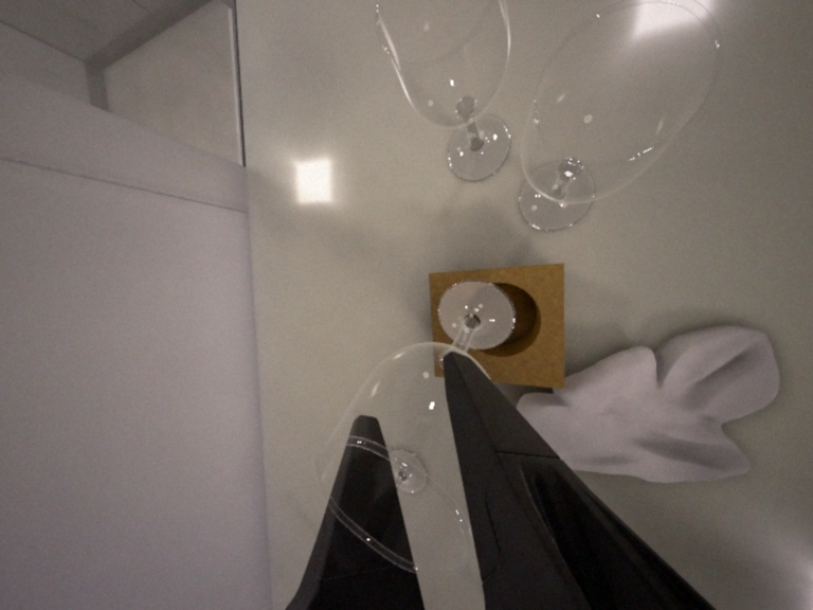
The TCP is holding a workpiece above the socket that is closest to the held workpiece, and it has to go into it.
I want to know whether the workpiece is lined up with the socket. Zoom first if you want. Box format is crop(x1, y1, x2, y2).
crop(270, 210, 670, 610)
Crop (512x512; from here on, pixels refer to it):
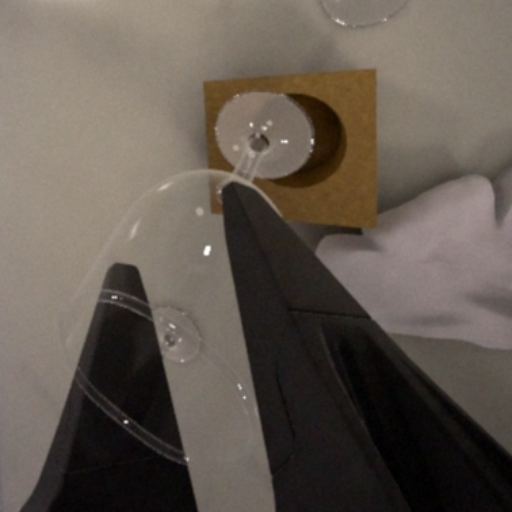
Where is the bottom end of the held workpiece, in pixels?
(262, 134)
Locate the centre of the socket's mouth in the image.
(292, 141)
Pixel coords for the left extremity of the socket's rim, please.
(244, 138)
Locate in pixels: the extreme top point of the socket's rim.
(295, 93)
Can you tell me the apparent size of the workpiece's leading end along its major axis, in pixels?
100
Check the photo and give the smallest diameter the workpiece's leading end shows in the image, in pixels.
86
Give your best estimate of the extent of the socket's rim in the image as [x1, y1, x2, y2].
[244, 93, 347, 187]
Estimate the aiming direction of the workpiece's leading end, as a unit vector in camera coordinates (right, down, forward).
[0.41, -0.37, 0.83]
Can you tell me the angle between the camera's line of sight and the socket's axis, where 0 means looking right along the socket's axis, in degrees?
11
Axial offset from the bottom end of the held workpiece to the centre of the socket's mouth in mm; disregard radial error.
Can't tell exactly from nearly end-on: probably 0 to 15 mm. A look from the side would help.
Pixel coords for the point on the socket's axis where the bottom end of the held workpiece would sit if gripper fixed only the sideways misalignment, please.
(291, 144)
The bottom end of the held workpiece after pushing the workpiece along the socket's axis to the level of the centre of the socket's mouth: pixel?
(264, 132)
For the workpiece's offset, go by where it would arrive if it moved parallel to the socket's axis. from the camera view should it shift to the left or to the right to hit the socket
to the right
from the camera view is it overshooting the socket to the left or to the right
to the left
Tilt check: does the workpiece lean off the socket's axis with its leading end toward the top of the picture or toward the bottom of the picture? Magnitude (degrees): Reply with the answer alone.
15 degrees up
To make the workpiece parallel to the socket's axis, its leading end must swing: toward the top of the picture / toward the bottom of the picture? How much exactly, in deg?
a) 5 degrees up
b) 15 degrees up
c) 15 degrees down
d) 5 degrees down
c
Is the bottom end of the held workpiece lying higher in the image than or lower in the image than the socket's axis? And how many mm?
4.6 mm higher
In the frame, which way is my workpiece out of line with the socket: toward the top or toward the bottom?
top
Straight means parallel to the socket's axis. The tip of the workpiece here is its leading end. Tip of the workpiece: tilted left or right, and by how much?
Right by 2°
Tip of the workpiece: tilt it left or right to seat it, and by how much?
Left by 2°
